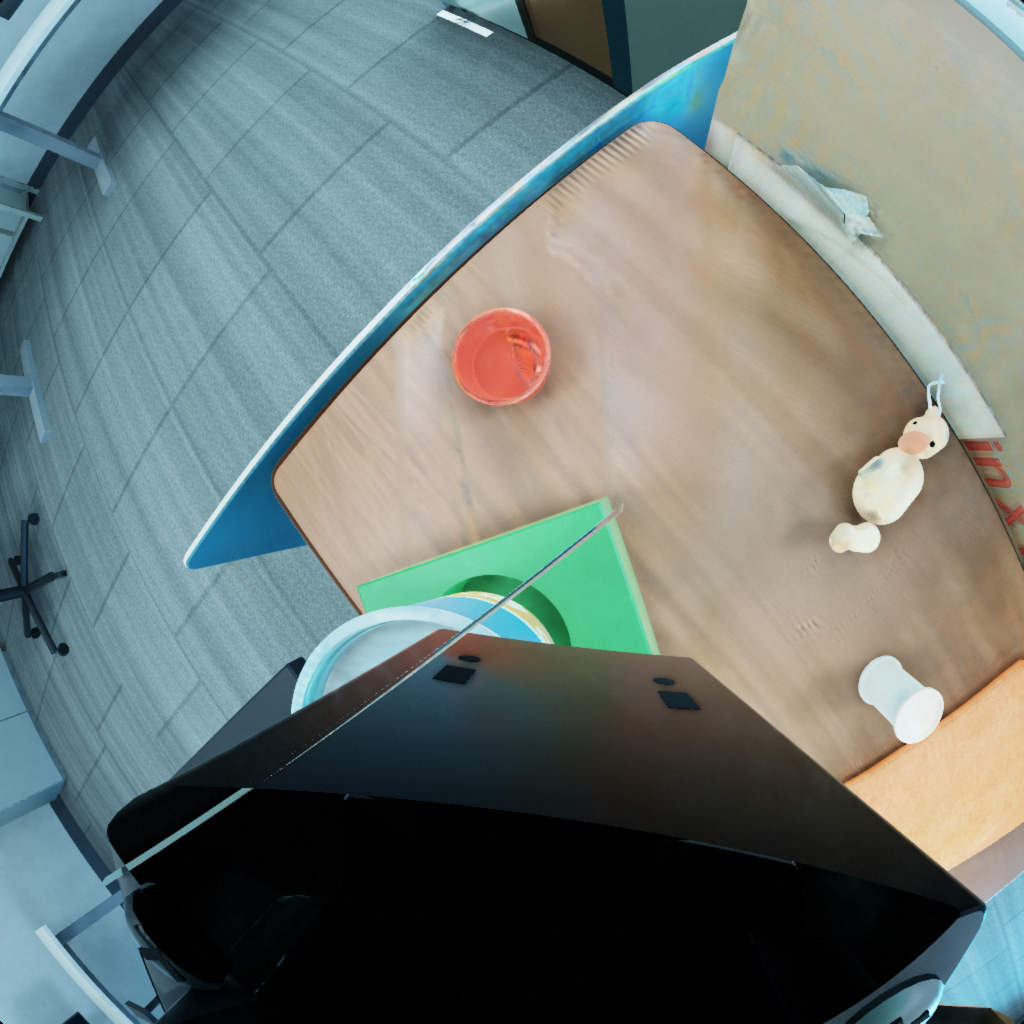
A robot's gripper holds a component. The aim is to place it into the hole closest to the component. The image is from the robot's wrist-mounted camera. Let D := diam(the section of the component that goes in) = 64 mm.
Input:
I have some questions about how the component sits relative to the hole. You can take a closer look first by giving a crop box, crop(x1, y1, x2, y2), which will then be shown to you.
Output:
crop(400, 530, 670, 800)
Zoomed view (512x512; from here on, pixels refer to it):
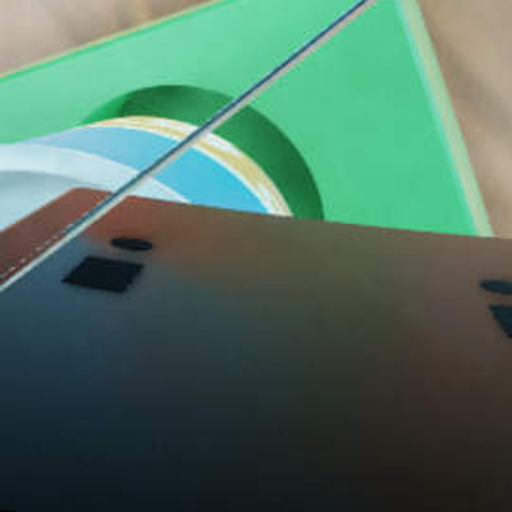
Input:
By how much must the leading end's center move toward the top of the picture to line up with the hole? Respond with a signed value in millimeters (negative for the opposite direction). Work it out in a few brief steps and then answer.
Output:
Leading end at (143, 275), hole at (181, 225)
Gap along the axis ≈ 27.9 mm
Pushed straight in, it lands at (181, 229)
Its miss has a component of 4.2 px toward the bottom of the picture
Scale that way ≈ 4.12 px/mm
Offset = 4.2 / 4.12 = 1.0 mm
=> 1.0
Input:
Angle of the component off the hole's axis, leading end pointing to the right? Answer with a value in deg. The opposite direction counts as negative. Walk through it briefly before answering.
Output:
Leading end at (143, 275)
10 mm back along its center line: (134, 287)
If it were straight, that would be at (127, 295)
The difference has a component of 6.8 px to the right
At about 5.07 px/mm, that's 6.8 / 5.07 = 1.3 mm
Its tail end leans asin(1.3 / 10) = 7° that way, so its leading end points to the left
=> -7
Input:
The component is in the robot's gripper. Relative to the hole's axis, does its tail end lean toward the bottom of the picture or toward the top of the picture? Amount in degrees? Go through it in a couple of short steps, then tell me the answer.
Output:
Leading end at (143, 275)
10 mm back along its center line: (134, 287)
If it were straight, that would be at (127, 295)
The difference has a component of 8.5 px toward the top of the picture
At about 4.77 px/mm, that's 8.5 / 4.77 = 1.8 mm
Its tail end leans asin(1.8 / 10) = 10° that way, so its leading end points toward the bottom of the picture
=> 10° up
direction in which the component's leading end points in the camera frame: [0.10, 0.10, 0.99]
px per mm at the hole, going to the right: 4.3
